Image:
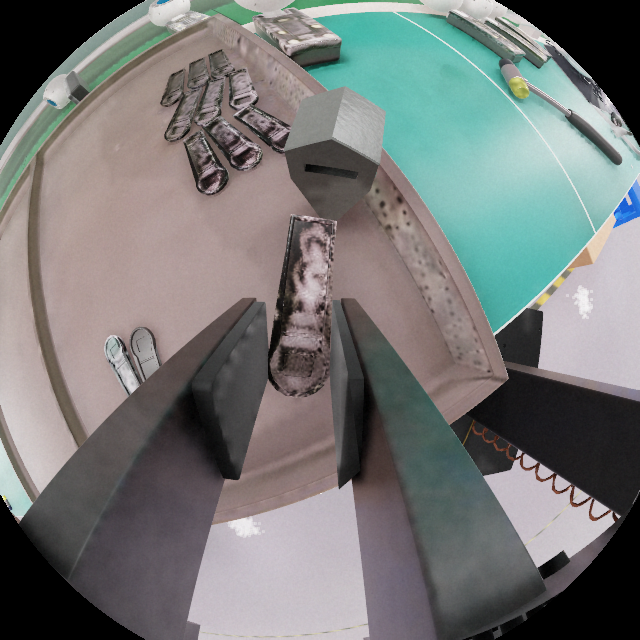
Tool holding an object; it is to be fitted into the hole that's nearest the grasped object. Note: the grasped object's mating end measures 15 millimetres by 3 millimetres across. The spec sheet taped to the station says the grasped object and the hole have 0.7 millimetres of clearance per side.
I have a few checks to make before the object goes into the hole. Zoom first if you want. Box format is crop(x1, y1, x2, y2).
crop(140, 90, 490, 440)
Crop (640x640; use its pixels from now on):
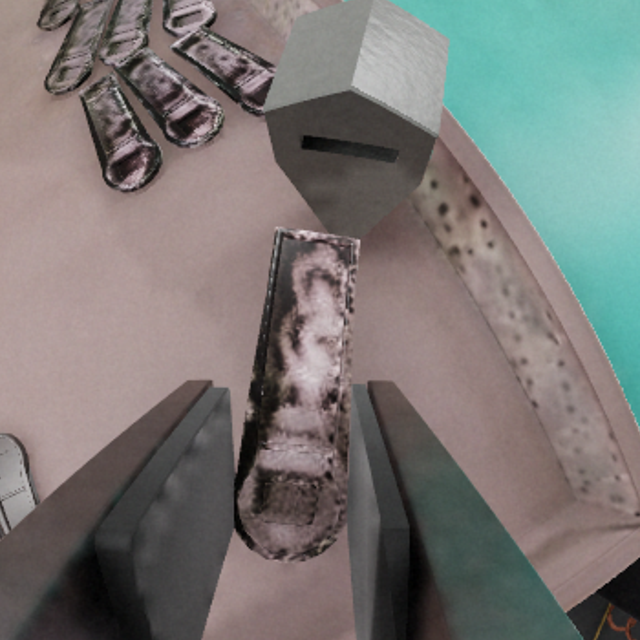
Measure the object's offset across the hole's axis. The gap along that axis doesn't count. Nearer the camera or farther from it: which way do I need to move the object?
Nearer the camera.
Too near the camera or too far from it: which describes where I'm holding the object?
Too far from it.
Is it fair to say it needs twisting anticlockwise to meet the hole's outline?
Yes
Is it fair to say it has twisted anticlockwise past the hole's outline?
No
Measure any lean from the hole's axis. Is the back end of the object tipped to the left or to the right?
right
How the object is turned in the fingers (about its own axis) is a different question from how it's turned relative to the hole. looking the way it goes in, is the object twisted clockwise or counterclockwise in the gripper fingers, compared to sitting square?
clockwise
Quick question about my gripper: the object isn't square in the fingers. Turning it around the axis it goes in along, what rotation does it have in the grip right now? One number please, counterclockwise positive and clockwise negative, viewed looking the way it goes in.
-10°
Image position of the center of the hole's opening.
[348, 148]
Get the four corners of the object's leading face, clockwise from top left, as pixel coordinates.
[276, 225], [360, 238], [356, 244], [274, 232]
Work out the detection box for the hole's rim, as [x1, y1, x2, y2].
[298, 134, 399, 163]
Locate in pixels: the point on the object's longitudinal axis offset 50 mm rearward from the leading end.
[287, 527]
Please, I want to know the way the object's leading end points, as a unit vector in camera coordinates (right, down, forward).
[0.10, -1.00, -0.01]
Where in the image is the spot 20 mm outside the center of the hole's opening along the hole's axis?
[325, 254]
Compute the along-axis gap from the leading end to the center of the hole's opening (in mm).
14 mm
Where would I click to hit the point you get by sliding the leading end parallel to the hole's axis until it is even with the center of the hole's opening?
[332, 170]
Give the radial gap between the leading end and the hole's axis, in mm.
9 mm
